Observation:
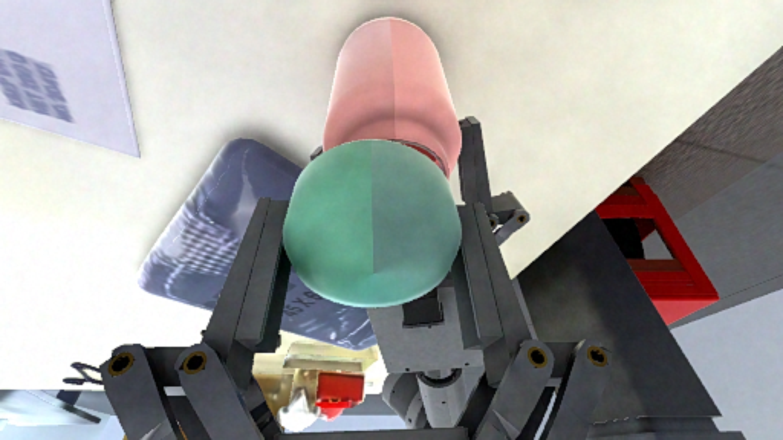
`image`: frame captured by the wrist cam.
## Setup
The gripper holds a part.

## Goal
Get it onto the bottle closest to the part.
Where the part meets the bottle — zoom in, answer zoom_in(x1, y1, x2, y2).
zoom_in(190, 60, 500, 370)
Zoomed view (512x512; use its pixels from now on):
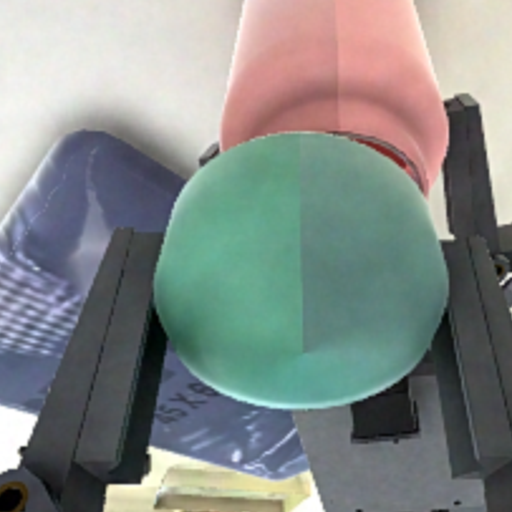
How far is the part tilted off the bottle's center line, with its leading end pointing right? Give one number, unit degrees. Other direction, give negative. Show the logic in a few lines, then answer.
Leading end at (303, 245)
30 mm back along its center line: (303, 318)
If it were straight, that would be at (301, 334)
The difference has a component of 2.8 px right
At about 4.08 px/mm, that's 2.8 / 4.08 = 0.7 mm
Its back end leans asin(0.7 / 30) = 1° that way, so its leading end points left
Answer: -1
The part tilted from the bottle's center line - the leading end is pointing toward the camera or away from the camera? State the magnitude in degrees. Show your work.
Leading end at (303, 245)
30 mm back along its center line: (303, 318)
If it were straight, that would be at (301, 334)
The difference has a component of 13.6 px toward the camera
At about 2.2 px/mm, that's 13.6 / 2.2 = 6.2 mm
Its back end leans asin(6.2 / 30) = 12° that way, so its leading end points away from the camera
Answer: away, 12°
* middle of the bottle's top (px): (336, 201)
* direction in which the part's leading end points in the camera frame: [-0.05, -0.62, 0.78]
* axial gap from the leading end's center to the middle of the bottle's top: 18.3 mm
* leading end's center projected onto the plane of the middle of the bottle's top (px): (303, 201)
